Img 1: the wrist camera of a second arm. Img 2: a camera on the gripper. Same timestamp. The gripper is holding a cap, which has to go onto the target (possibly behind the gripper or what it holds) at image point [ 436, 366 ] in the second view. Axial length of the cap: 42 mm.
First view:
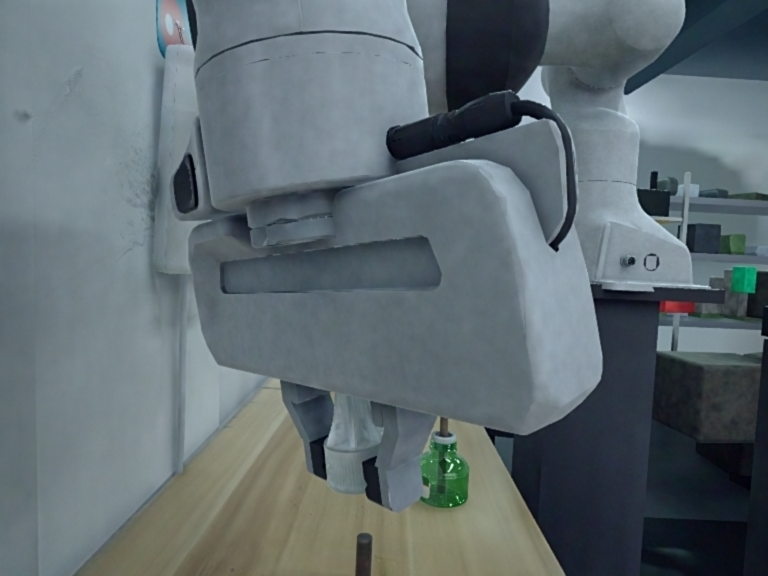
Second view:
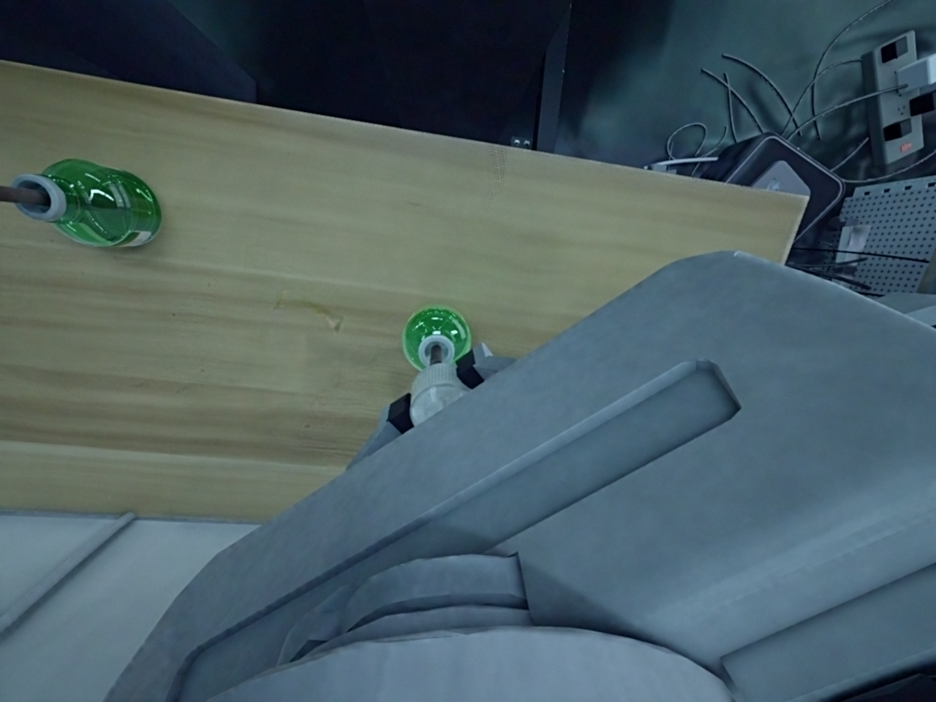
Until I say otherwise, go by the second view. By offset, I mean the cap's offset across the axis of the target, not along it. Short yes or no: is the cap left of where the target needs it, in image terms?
No

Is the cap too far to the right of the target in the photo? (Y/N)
Y

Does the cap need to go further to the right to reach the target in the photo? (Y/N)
N

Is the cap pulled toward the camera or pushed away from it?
pushed

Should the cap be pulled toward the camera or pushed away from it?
pulled

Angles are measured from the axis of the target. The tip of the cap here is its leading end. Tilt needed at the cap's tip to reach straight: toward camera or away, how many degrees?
Away, 9.1°
